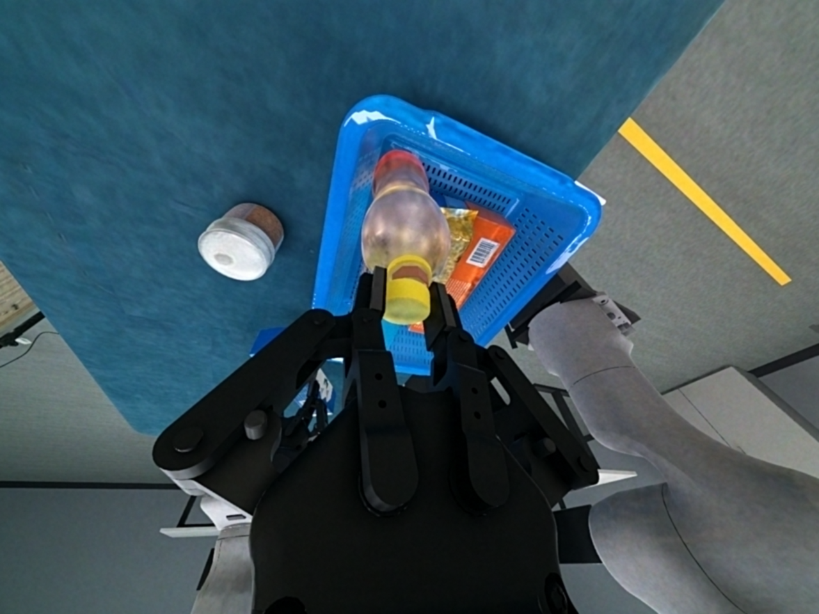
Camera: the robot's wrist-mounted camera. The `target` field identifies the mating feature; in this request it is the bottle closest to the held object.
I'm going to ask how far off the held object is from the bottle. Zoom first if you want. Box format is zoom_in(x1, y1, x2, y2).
zoom_in(360, 230, 460, 330)
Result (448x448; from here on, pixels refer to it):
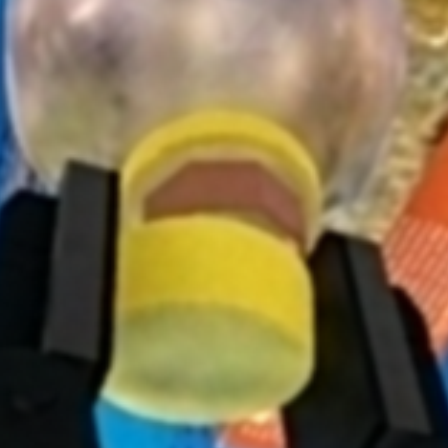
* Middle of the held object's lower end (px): (199, 282)
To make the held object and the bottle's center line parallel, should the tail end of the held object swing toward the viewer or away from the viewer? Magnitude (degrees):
Toward, 13 deg
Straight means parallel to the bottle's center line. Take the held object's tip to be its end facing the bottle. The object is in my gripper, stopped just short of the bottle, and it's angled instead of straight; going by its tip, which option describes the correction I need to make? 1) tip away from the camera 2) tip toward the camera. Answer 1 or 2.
1
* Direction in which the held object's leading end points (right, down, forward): [0.02, -0.84, 0.54]
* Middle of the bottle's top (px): (224, 268)
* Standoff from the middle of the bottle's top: 6.7 mm
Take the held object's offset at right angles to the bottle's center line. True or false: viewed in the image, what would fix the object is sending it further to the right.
True
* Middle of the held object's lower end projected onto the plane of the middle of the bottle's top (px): (196, 250)
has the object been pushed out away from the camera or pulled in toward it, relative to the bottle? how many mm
pulled in toward the camera, 3.7 mm
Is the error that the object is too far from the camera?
No
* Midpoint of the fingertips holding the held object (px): (203, 283)
